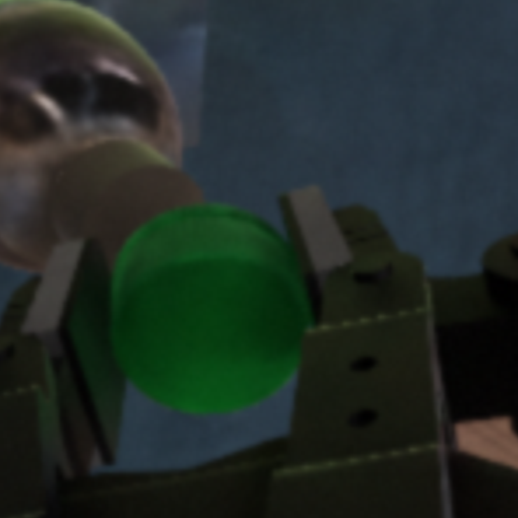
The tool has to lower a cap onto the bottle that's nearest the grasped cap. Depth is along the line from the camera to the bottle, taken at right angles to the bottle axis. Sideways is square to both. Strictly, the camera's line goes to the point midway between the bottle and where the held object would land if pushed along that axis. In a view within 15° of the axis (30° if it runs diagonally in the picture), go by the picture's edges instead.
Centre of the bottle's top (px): (146, 229)
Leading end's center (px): (205, 284)
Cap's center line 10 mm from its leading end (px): (208, 315)
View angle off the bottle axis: 35.7 deg
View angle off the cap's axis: 30.3 deg
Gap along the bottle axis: 23.0 mm
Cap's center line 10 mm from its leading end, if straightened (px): (236, 310)
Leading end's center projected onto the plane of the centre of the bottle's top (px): (144, 230)

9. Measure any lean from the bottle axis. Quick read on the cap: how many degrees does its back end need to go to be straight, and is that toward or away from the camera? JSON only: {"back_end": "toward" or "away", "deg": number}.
{"back_end": "away", "deg": 17.3}

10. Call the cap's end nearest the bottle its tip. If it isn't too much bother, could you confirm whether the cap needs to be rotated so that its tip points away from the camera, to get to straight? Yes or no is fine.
No

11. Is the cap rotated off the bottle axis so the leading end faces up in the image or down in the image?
Up
